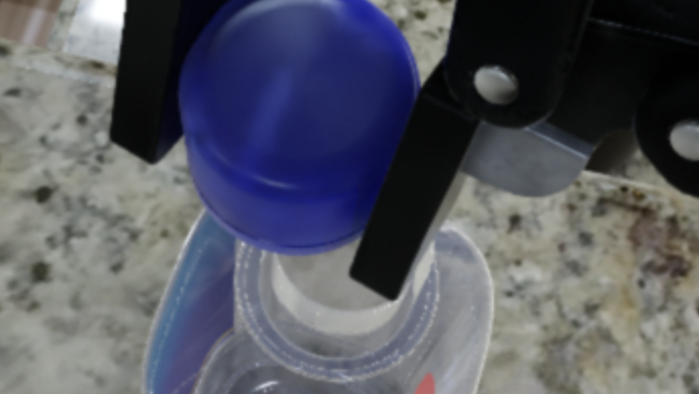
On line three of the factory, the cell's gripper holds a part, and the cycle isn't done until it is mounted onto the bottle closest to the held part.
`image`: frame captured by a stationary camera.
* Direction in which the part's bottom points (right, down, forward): [-0.05, 0.30, 0.95]
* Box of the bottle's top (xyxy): [263, 161, 434, 322]
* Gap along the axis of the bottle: 10.0 mm
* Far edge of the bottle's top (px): (363, 162)
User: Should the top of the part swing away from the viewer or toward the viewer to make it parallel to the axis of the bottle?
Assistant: Away
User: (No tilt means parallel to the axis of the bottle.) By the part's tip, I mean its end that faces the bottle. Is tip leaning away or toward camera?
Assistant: away
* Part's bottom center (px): (297, 151)
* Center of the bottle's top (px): (349, 239)
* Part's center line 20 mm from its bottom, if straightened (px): (306, 84)
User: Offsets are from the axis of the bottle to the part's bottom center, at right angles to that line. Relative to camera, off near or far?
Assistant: Far
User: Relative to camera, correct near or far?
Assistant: Near
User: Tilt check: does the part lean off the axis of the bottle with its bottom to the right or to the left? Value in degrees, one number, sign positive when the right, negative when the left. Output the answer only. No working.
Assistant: 2
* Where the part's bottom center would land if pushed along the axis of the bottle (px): (294, 180)
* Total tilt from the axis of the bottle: 4 deg
